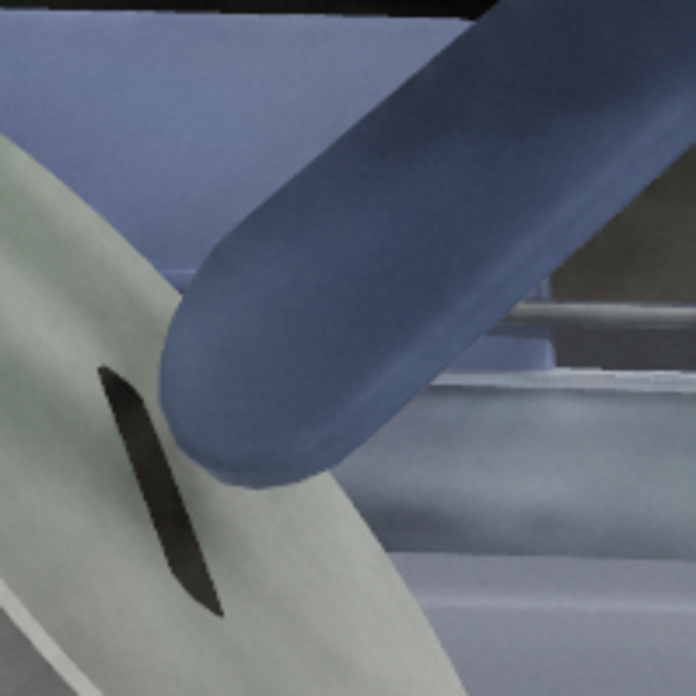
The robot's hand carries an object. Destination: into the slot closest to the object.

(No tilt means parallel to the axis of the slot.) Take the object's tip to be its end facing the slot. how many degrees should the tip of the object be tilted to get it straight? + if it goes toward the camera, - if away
-3°
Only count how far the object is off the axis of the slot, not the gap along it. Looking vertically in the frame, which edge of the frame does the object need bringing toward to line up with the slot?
The bottom edge
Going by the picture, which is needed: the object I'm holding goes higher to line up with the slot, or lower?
lower
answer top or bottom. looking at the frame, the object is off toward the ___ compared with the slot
top
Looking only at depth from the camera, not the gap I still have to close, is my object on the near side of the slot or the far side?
It's on the near side.
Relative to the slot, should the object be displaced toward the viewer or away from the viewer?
Away from the viewer
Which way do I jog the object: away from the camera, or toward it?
away
